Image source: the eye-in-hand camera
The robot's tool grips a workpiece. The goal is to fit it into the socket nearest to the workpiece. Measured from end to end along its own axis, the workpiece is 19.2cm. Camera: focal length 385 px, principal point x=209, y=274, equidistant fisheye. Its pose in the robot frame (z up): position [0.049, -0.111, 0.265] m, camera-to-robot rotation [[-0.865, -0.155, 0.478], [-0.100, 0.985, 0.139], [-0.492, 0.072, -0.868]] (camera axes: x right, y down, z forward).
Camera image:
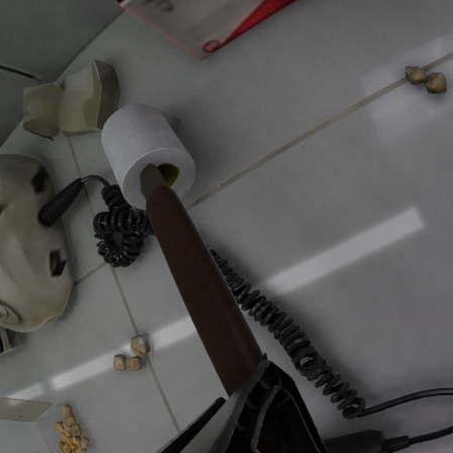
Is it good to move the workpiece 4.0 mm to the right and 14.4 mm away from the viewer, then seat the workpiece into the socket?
Yes. It's already straight, so go ahead.
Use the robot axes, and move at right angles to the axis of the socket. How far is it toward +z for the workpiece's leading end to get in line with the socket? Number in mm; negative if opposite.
-13.7
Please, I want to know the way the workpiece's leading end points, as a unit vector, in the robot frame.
[0.70, -0.63, -0.32]
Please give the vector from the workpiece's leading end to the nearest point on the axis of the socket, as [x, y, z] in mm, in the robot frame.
[-0.8, 5.7, -13.7]
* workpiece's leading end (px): x=144, y=168
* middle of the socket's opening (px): x=159, y=181
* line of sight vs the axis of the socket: 43.2°
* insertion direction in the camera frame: [-0.41, -0.75, 0.52]
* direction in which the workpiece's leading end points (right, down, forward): [-0.39, -0.76, 0.53]
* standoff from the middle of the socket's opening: 1.1 mm
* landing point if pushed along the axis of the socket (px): x=144, y=167
